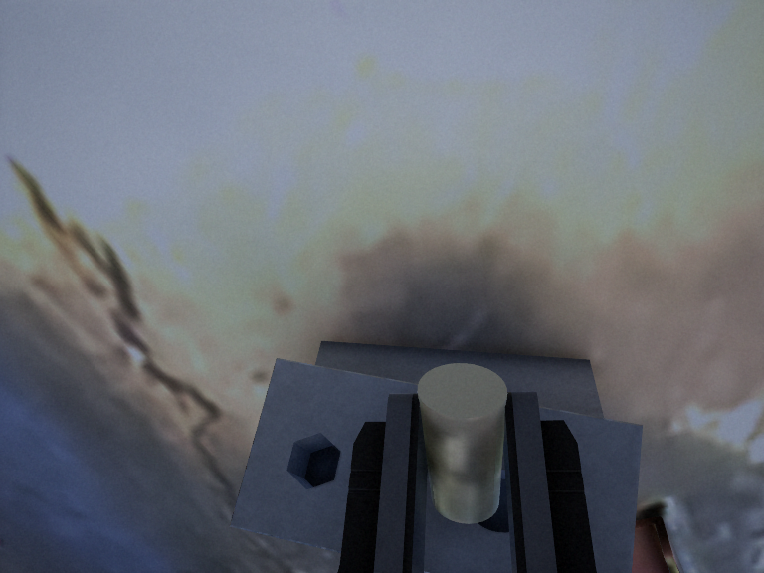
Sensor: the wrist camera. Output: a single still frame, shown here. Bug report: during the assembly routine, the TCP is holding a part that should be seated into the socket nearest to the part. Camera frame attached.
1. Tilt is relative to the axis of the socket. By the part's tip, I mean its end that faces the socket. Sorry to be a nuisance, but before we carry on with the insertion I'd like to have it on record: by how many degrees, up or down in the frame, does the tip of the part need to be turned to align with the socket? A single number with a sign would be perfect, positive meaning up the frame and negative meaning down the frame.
+28°
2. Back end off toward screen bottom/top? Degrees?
Toward screen top, 28°
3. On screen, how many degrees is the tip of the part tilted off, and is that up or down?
28°, down
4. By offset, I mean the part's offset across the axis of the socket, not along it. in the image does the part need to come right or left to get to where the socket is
right
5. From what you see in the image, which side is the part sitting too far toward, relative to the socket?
The left
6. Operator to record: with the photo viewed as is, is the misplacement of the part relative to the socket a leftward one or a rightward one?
Leftward
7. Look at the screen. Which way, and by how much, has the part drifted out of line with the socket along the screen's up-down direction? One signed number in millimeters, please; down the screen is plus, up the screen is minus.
+2 mm
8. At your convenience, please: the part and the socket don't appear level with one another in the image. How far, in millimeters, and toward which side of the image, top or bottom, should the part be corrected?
Toward the top, 2 mm
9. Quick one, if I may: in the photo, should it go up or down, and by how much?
Up, 2 mm
